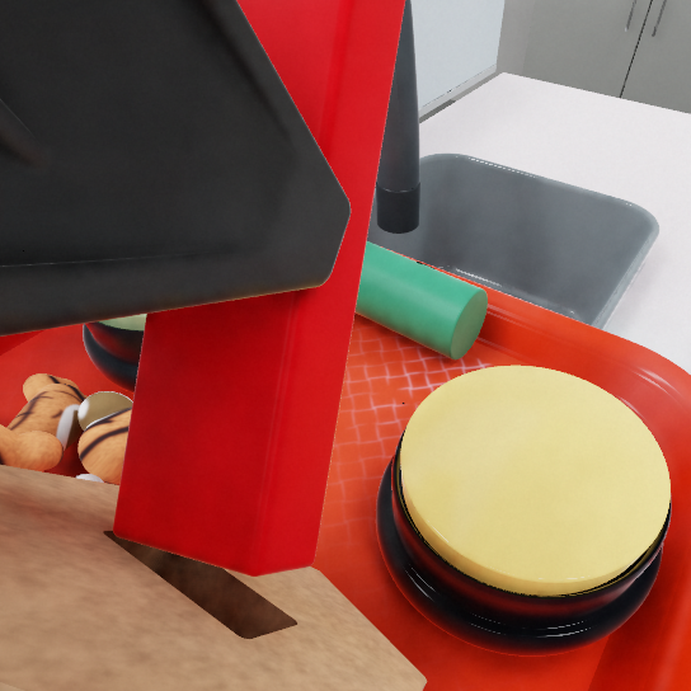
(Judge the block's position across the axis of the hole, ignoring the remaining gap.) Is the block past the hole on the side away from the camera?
No
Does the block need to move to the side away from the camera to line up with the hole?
Yes
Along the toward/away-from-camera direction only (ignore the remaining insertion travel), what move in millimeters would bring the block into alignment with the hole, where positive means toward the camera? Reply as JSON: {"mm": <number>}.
{"mm": -3.3}
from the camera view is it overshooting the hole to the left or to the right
to the left
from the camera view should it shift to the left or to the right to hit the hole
to the right
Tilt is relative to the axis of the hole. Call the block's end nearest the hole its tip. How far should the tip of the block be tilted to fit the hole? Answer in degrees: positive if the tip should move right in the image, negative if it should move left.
-19°
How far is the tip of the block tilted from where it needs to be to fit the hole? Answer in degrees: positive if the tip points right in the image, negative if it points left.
+19°
